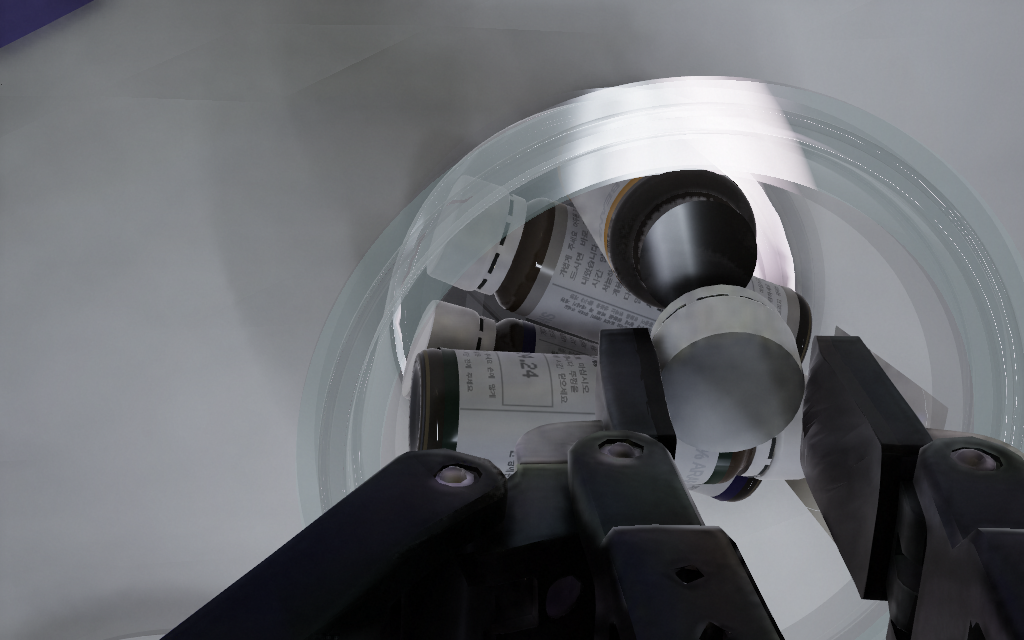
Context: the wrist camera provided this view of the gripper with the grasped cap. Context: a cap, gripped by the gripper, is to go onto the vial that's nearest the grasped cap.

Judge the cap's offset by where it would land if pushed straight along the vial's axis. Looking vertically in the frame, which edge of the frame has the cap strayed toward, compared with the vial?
The bottom edge

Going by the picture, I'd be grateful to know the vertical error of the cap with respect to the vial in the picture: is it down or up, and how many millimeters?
Down, 11.8 mm

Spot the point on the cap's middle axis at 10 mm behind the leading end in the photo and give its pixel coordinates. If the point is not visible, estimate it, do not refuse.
[726, 380]

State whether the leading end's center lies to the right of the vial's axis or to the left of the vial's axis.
Right

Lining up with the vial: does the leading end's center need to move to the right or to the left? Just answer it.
Left

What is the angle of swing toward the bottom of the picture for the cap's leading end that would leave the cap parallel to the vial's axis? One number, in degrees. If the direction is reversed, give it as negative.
11

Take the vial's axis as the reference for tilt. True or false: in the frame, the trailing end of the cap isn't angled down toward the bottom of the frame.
False

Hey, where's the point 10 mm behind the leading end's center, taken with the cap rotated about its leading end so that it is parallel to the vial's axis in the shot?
[735, 369]

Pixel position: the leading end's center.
[717, 343]

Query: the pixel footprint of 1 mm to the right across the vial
6.5

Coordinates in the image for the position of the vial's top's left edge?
[639, 260]

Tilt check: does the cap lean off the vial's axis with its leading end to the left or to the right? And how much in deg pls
7° right

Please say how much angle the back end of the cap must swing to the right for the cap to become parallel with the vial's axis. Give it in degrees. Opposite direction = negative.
7

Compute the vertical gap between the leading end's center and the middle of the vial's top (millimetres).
5.1

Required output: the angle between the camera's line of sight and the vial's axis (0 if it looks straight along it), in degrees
23

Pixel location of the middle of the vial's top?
[698, 258]

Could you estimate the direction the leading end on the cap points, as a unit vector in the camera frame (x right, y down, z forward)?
[0.02, -0.52, 0.85]
